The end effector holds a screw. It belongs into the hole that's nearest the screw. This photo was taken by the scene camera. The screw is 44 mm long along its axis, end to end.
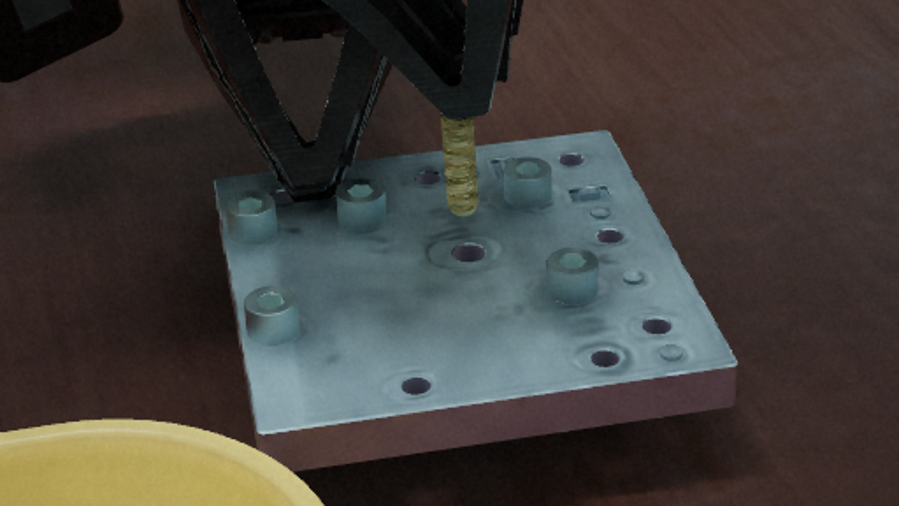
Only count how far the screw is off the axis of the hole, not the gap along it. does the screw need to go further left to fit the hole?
no
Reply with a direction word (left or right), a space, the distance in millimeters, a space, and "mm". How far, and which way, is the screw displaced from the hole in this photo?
left 1 mm
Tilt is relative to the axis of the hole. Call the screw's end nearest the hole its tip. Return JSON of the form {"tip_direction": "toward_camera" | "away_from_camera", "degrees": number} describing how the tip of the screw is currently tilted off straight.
{"tip_direction": "away_from_camera", "degrees": 6}
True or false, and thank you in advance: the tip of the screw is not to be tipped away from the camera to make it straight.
True
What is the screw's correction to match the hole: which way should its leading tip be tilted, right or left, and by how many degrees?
Left, 2 degrees
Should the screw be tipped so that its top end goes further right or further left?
right
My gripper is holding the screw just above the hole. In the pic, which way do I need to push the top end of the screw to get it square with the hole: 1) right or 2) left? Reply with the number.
1
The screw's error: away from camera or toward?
Away from the camera.
